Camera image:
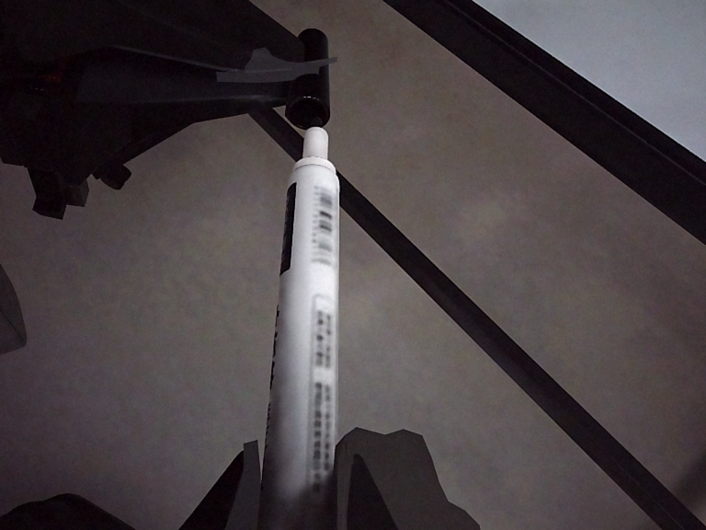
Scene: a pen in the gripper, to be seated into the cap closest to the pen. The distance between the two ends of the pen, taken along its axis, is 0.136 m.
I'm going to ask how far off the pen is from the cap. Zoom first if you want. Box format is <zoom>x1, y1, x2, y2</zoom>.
<zoom>250, 70, 380, 200</zoom>
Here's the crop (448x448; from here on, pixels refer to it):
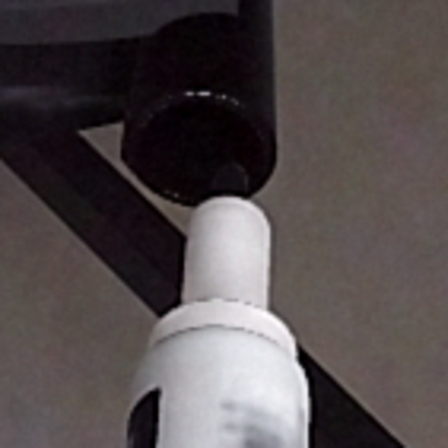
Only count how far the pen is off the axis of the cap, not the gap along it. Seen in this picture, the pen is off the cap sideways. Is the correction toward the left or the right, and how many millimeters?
Toward the left, 2.9 mm
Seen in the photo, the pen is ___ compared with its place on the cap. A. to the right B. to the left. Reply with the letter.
A
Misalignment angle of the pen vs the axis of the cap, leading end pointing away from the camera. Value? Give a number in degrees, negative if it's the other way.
1.4
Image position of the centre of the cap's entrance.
(200, 153)
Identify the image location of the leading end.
(231, 167)
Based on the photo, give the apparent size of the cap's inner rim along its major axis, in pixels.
126 px
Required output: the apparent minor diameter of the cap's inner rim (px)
96 px
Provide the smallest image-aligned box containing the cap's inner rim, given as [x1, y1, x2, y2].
[137, 103, 263, 200]
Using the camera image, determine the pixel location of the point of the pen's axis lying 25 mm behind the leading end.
(221, 371)
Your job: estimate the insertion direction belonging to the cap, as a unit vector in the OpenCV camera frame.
[0.00, -0.87, 0.50]
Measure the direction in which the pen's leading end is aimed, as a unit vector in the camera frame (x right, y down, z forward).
[-0.01, -0.85, 0.52]
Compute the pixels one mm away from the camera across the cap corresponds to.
8.2
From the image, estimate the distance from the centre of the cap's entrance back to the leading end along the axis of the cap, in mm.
1.6 mm
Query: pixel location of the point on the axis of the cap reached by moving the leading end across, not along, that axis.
(200, 165)
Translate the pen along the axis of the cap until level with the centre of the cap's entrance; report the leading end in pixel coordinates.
(231, 155)
